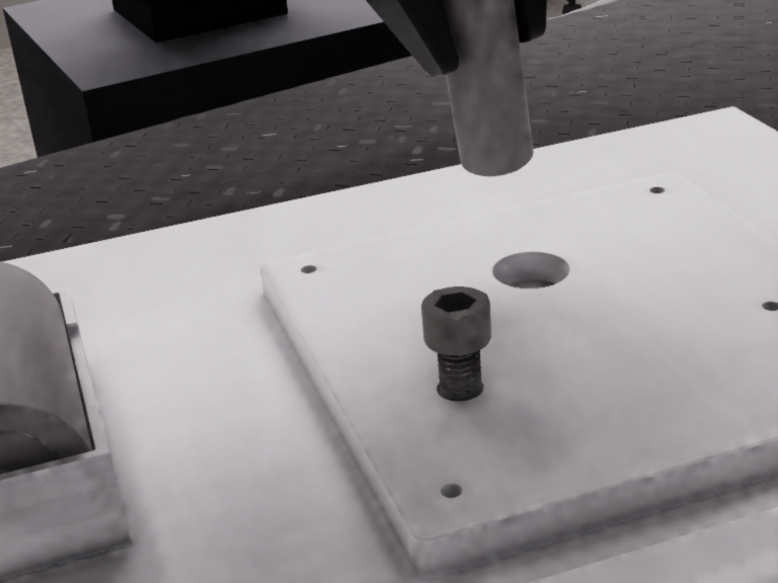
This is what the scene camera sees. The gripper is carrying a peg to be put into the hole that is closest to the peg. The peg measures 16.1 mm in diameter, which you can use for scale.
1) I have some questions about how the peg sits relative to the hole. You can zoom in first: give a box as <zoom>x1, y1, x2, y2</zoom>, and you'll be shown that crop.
<zoom>330, 0, 720, 390</zoom>
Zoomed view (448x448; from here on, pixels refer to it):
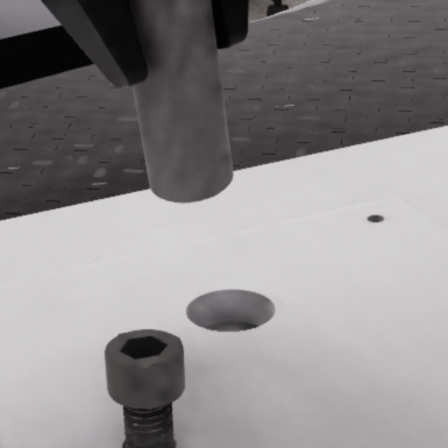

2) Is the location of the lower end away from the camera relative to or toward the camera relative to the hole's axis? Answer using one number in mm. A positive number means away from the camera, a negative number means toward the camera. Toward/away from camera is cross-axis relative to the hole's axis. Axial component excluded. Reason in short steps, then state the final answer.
Lower end at [191, 180], hole at [230, 309]
Gap along the axis ≈ 25.3 mm
Pushed straight in, it lands at [196, 298]
Its miss has a component of 12.6 px away from the camera
Scale that way ≈ 2.38 px/mm
Offset = 12.6 / 2.38 = 5.3 mm
Answer: 5.3

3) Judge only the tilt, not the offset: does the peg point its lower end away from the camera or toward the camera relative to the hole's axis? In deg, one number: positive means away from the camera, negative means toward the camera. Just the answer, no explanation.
9

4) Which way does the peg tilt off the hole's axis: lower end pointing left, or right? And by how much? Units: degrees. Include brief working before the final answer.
Lower end at [191, 180]
30 mm back along its center line: [170, 39]
If it were straight, that would be at [185, 27]
The difference has a component of 15.1 px left
At about 5.58 px/mm, that's 15.1 / 5.58 = 2.7 mm
Its top leans asin(2.7 / 30) = 5° that way, so its lower end points right
Answer: Right, 5 deg
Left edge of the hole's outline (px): [186, 311]
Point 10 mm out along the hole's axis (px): [229, 263]
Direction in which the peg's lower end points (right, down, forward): [0.18, 0.77, 0.61]
